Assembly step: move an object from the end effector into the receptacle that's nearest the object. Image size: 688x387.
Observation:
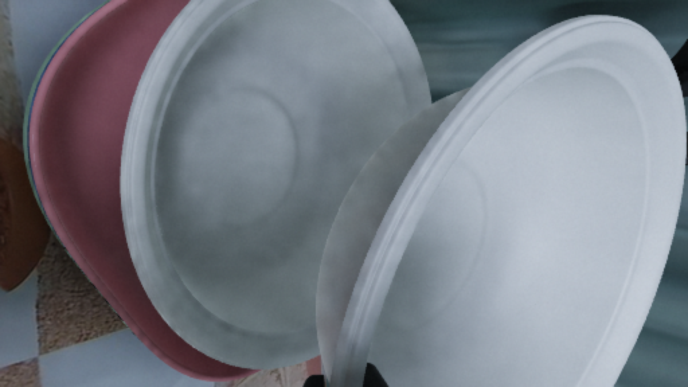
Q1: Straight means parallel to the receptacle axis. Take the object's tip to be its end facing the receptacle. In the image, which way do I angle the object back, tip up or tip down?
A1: Tip down

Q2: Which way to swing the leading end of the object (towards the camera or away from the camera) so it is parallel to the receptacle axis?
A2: Towards

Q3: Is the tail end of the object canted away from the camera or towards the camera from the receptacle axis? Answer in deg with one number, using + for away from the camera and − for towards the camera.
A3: -5

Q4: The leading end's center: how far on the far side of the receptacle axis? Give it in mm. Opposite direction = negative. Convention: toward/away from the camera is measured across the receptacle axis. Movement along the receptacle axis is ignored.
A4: +9.3

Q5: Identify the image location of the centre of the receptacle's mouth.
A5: (323,172)

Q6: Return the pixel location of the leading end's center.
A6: (425,245)

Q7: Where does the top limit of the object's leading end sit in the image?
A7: (469,121)

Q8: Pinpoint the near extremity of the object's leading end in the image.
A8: (332,227)

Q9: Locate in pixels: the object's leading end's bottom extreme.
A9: (383,362)

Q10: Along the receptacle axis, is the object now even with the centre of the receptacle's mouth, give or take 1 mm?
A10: No

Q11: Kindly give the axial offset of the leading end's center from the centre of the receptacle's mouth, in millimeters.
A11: 39.8 mm

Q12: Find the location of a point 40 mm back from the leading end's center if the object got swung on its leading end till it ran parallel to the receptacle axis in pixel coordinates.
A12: (556,279)

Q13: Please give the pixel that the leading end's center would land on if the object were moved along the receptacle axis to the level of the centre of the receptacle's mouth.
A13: (331,220)
